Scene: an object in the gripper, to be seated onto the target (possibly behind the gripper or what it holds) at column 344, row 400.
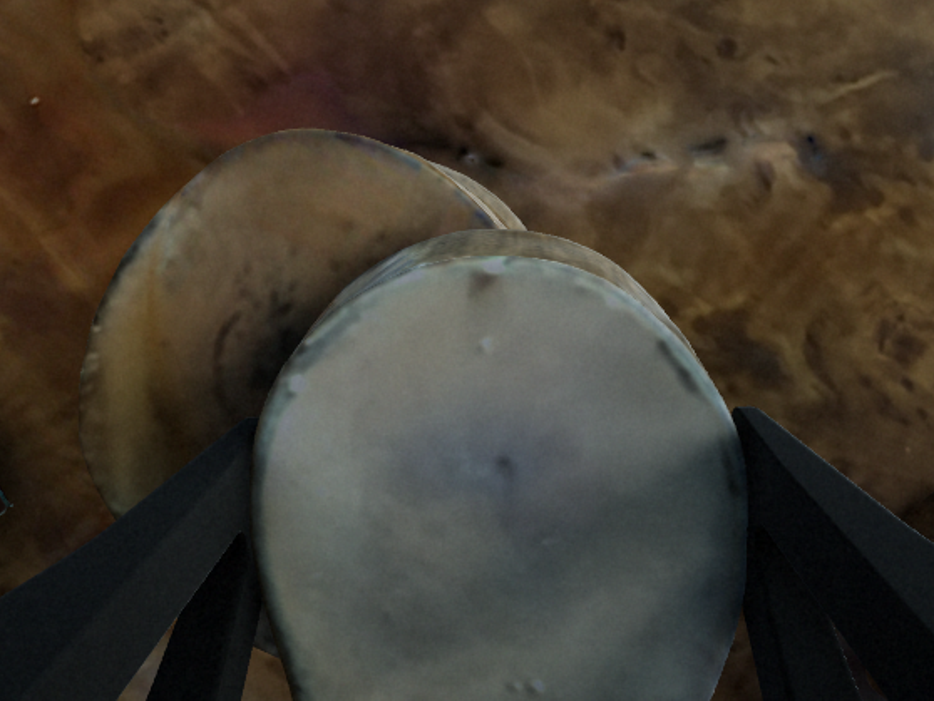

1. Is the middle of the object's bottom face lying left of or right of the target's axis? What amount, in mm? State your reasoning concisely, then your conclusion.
Leading end at (484, 488), target at (344, 400)
Gap along the axis ≈ 3.9 mm
Pushed straight on, it lands at (483, 479)
Its miss has a component of 145.4 px right
Scale that way ≈ 6.72 px/mm
Offset = 145.4 / 6.72 = 21.6 mm
So: 21.6 mm right
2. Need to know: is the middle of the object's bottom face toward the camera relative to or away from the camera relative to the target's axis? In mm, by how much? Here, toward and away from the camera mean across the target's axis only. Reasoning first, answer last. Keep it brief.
Leading end at (484, 488), target at (344, 400)
Gap along the axis ≈ 3.9 mm
Pushed straight on, it lands at (483, 479)
Its miss has a component of 69.8 px away from the camera
Scale that way ≈ 6.68 px/mm
Offset = 69.8 / 6.68 = 10.4 mm
So: 10.4 mm away
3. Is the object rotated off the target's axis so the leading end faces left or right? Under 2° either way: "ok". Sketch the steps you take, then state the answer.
Leading end at (484, 488)
10 mm back along its center line: (482, 515)
If it were straight, that would be at (489, 513)
The difference has a component of 6.7 px left
At about 7.46 px/mm, that's 6.7 / 7.46 = 0.9 mm
Its rear end leans asin(0.9 / 10) = 5° that way, so its leading end points right
So: Right
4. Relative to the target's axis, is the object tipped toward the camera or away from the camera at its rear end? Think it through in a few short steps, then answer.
If it were straight, the object would be seen about 19° from end-on
It's seen about 20° from end-on
Its rear end leans 20 - 19 = 1° away from the camera, so its leading end points toward the camera
So: Away
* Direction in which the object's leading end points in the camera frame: [0.03, -0.04, 1.00]
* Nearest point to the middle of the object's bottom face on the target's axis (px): (341, 406)
